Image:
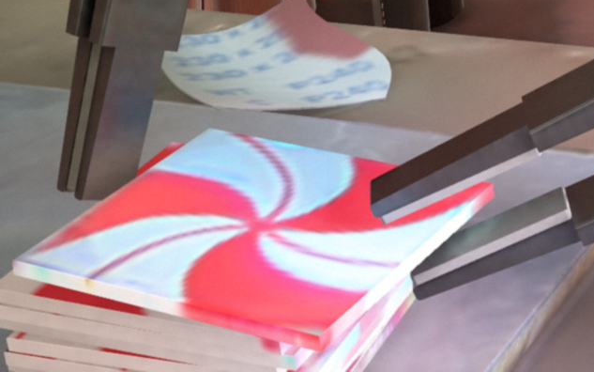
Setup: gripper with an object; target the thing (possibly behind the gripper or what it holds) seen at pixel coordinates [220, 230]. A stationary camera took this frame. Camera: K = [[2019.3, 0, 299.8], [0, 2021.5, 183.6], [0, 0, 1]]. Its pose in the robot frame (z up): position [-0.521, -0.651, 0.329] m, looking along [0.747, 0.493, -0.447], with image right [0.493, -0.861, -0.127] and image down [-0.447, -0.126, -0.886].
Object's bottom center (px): (259, 235)
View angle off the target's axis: 63 degrees
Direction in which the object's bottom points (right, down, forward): [0.06, 0.90, 0.43]
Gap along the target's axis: 10 mm
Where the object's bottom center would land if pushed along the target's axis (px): (264, 264)
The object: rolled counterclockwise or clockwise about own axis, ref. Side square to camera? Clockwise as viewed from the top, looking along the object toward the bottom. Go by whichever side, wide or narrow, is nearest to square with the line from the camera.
Clockwise
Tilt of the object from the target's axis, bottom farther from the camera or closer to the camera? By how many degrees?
Closer, 1 degree
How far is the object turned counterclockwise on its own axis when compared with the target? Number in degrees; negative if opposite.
-1
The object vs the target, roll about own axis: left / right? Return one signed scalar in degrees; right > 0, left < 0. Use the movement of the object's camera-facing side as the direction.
-1
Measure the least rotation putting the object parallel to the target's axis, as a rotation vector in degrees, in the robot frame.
[-3, -3, 0]
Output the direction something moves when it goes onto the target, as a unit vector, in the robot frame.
[0.00, 0.00, -1.00]
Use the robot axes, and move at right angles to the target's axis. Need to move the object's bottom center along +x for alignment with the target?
Yes
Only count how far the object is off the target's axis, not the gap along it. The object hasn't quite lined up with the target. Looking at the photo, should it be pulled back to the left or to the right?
It should be pulled back to the left.
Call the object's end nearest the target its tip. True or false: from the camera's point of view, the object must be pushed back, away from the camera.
True
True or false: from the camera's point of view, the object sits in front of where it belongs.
True
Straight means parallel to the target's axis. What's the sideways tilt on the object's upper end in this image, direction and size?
Right, 4°
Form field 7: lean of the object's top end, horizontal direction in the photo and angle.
Right, 4°
